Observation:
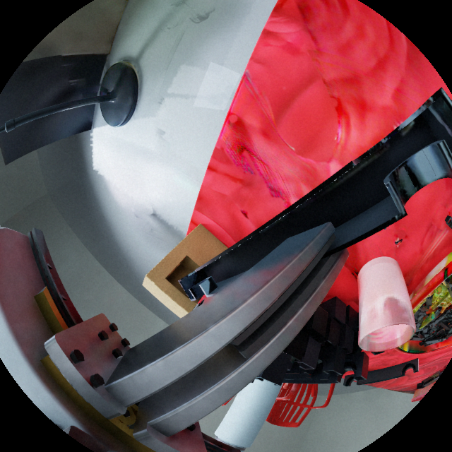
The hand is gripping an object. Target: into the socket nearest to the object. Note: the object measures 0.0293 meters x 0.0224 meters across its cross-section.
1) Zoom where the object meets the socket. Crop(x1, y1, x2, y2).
crop(150, 200, 290, 340)
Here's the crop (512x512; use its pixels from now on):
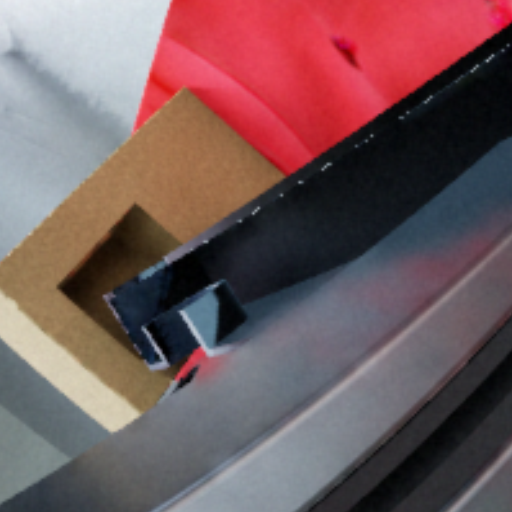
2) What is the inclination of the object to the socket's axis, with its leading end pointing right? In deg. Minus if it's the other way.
-2
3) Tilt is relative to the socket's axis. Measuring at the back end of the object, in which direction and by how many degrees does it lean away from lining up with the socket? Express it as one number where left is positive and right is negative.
-2°
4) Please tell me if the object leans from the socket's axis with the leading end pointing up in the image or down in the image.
up
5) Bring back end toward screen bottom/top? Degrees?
Toward screen top, 7°
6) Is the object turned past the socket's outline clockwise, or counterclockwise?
clockwise
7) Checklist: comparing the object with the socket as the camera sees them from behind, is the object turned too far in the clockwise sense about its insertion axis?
Yes
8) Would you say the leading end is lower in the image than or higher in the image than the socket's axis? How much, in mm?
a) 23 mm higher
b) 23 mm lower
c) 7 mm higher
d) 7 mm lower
d
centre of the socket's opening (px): (137, 278)
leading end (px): (171, 305)
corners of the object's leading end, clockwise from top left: (103, 295), (190, 244), (234, 313), (150, 371)
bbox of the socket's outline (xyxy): [55, 202, 211, 361]
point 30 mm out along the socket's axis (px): (179, 234)
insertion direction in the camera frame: [-0.49, 0.55, 0.68]
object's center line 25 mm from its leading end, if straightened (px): (210, 273)
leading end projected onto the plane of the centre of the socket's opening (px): (166, 309)
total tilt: 7°
